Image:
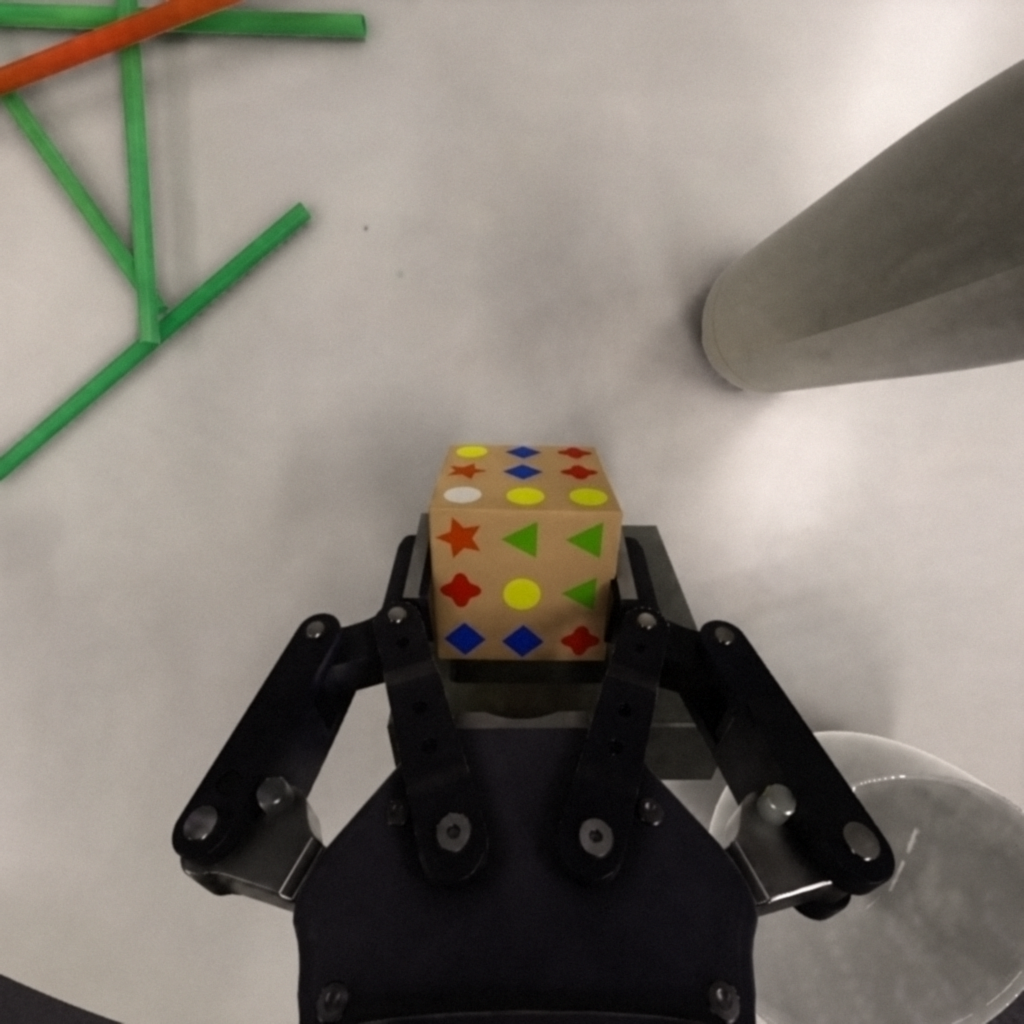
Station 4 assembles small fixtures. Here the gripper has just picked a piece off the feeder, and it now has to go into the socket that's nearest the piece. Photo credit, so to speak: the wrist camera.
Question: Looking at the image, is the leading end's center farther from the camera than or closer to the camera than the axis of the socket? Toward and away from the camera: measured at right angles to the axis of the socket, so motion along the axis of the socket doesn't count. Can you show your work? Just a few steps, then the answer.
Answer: Leading end at [520, 610], socket at [528, 619]
Gap along the axis ≈ 7.7 mm
Pushed straight in, it lands at [520, 625]
Its miss has a component of 5.7 px closer to the camera
Scale that way ≈ 2.01 px/mm
Offset = 5.7 / 2.01 = 2.8 mm
=> closer
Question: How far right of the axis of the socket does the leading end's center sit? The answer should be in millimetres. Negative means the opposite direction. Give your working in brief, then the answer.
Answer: Leading end at [520, 610], socket at [528, 619]
Gap along the axis ≈ 7.7 mm
Pushed straight in, it lands at [520, 625]
Its miss has a component of 7.9 px left
Scale that way ≈ 2.67 px/mm
Offset = 7.9 / 2.67 = 3.0 mm
=> -3.0
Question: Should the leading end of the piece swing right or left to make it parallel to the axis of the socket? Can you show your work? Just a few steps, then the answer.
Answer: Leading end at [520, 610]
50 mm back along its center line: [522, 485]
If it were straight, that would be at [525, 497]
The difference has a component of 4.4 px left
At about 3.18 px/mm, that's 4.4 / 3.18 = 1.4 mm
Its rear end leans asin(1.4 / 50) = 2° that way, so its leading end points right
=> left
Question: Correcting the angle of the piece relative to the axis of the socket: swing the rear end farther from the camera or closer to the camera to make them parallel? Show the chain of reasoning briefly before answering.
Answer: If it were straight, the piece would be seen about 44° from end-on
It's seen about 52° from end-on
Its rear end leans 52 - 44 = 8° farther from the camera, so its leading end points closer to the camera
=> closer
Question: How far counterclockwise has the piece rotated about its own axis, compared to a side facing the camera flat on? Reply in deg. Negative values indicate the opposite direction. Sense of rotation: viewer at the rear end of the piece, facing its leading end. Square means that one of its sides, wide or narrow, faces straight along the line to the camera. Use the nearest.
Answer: +1
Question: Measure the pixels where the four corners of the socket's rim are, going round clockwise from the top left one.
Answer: [460, 569], [591, 570], [614, 683], [448, 683]
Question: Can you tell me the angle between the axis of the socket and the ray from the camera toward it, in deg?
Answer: 43°
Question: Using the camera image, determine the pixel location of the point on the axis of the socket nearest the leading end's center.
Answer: [529, 605]
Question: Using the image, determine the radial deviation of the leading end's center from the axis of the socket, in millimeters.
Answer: 4.1 mm
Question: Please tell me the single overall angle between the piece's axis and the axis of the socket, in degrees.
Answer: 9°
